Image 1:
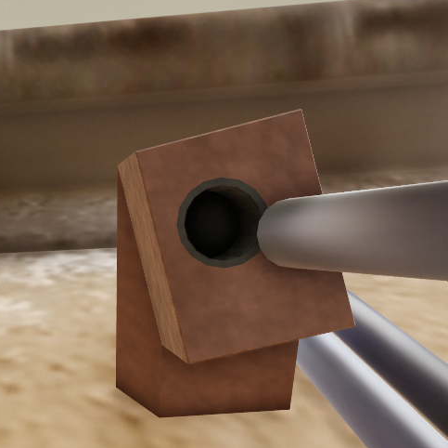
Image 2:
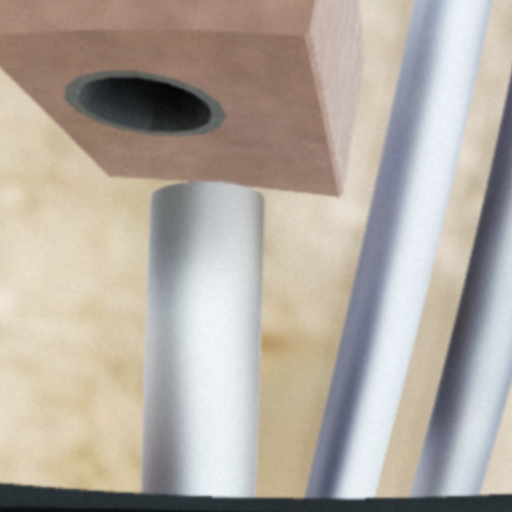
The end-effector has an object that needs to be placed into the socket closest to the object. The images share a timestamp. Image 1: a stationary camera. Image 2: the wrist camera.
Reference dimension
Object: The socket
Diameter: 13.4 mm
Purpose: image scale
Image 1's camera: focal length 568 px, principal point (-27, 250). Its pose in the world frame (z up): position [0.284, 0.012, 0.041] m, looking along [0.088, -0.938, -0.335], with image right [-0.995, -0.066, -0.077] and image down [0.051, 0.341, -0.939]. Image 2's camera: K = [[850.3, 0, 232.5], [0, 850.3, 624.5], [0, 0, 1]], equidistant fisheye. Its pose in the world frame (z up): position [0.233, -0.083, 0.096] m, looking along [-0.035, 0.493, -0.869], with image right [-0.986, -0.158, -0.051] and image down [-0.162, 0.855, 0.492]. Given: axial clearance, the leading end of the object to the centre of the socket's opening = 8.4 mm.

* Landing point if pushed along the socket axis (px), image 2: (222, 124)
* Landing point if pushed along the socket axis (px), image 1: (268, 233)
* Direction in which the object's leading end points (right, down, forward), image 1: [-0.05, -0.02, 1.00]
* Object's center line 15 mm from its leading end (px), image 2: (202, 342)
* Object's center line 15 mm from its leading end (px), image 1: (355, 232)
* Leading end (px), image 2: (208, 198)
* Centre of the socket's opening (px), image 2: (144, 106)
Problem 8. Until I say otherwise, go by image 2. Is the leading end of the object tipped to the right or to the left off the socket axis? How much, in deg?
8 degrees left
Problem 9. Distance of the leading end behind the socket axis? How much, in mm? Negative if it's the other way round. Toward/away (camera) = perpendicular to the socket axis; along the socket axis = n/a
1.4
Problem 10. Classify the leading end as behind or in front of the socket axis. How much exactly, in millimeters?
1.4 mm behind
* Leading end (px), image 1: (290, 233)
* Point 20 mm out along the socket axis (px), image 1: (271, 218)
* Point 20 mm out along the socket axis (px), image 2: (106, 292)
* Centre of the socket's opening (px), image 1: (223, 222)
